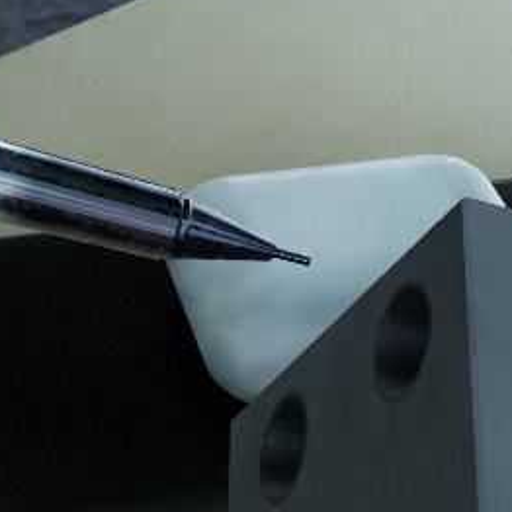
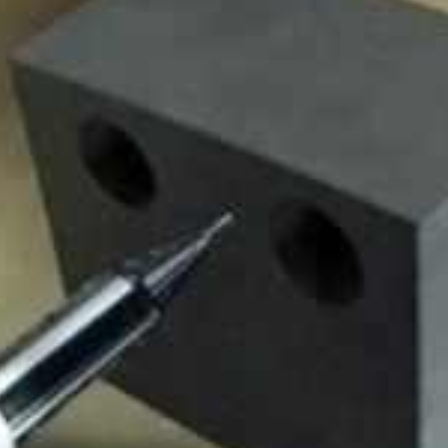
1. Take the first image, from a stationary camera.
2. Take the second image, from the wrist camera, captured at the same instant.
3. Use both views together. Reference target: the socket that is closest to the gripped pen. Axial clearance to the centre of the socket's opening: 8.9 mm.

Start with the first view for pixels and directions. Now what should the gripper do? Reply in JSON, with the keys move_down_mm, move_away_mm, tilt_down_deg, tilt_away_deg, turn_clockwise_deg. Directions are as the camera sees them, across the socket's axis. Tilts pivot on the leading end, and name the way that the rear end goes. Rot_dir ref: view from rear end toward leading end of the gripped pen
{"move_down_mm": 5.7, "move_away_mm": -6.9, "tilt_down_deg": 1, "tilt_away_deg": 1, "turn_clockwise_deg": 0}
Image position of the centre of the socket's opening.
[402, 340]
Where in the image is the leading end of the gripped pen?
[309, 261]
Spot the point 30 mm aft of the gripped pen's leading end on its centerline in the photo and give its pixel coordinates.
[22, 187]
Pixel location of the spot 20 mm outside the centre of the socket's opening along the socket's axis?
[216, 300]
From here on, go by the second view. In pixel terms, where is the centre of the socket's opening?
[314, 252]
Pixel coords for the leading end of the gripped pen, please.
[229, 219]
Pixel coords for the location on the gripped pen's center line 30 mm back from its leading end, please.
[15, 395]
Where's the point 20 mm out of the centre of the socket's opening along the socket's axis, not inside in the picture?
[186, 360]
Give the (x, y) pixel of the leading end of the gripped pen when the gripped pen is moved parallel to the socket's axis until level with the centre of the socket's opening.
[285, 174]
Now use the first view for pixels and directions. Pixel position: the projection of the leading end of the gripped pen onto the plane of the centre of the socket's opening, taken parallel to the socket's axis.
[386, 279]
